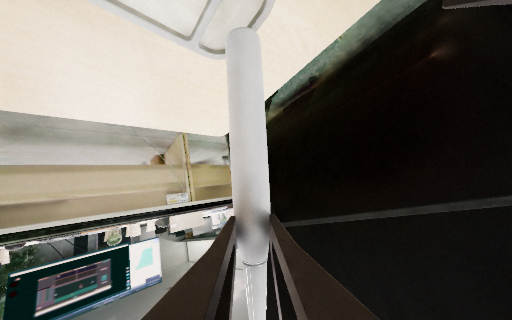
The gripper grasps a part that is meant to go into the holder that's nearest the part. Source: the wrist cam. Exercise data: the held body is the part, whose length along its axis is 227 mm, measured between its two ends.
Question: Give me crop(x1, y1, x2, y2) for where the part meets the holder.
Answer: crop(130, 0, 320, 190)
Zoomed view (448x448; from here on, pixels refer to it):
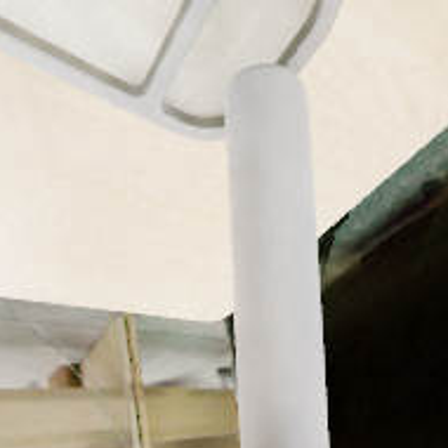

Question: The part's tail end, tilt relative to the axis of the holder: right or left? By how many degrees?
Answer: Left, 11°

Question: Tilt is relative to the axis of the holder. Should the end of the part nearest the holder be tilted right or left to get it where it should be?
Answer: left

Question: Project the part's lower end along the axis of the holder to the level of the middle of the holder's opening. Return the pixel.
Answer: (252, 45)

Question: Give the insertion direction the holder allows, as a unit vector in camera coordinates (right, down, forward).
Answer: [-0.22, -0.94, 0.27]

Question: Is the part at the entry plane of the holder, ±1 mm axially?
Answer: No

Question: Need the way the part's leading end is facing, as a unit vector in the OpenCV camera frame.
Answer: [-0.06, -0.99, 0.09]

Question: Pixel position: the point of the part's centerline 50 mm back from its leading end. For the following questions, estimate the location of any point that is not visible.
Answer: (274, 258)

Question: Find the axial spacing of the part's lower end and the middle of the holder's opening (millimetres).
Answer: 21 mm

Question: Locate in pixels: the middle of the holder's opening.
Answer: (245, 49)

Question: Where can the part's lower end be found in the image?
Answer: (266, 95)

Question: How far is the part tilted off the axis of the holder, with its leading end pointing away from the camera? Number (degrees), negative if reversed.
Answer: -9

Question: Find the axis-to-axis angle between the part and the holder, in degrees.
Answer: 14°
